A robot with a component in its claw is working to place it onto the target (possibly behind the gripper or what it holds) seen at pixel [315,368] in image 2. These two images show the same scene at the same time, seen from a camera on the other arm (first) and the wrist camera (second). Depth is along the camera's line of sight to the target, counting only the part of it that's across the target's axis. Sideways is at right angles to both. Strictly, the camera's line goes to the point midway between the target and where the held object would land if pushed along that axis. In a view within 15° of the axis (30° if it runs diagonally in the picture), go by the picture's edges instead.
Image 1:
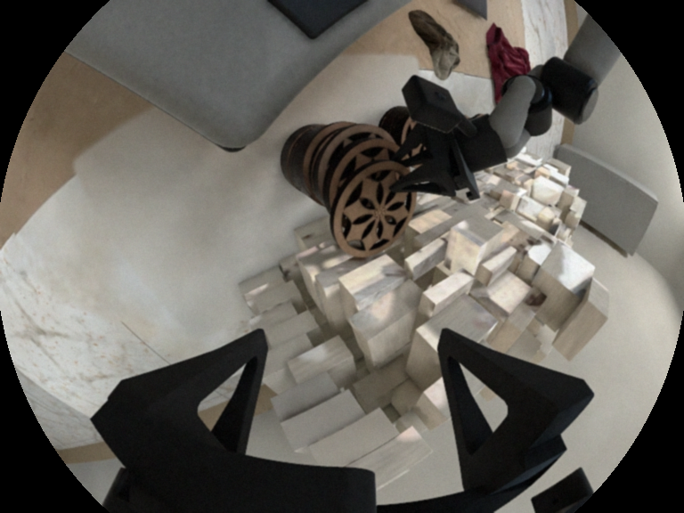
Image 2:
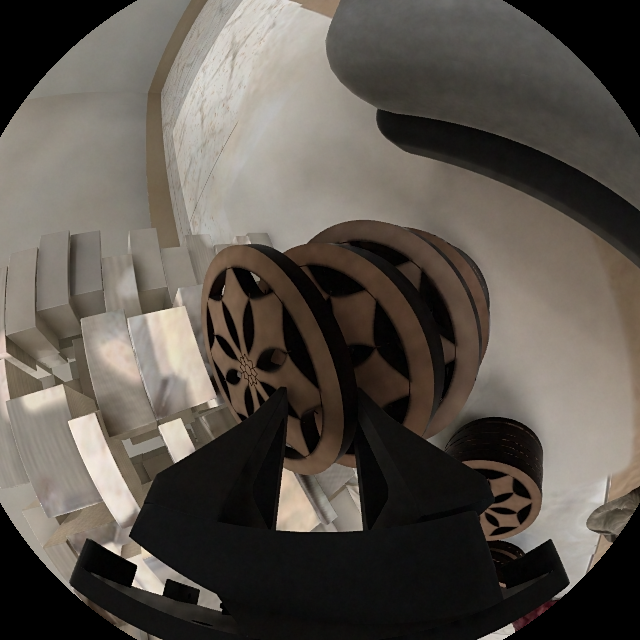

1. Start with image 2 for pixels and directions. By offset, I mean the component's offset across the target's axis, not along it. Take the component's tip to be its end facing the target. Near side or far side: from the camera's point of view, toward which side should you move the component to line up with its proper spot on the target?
Near side

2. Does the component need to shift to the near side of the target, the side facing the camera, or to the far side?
near

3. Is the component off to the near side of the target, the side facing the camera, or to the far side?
far

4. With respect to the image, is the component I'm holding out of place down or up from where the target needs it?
up
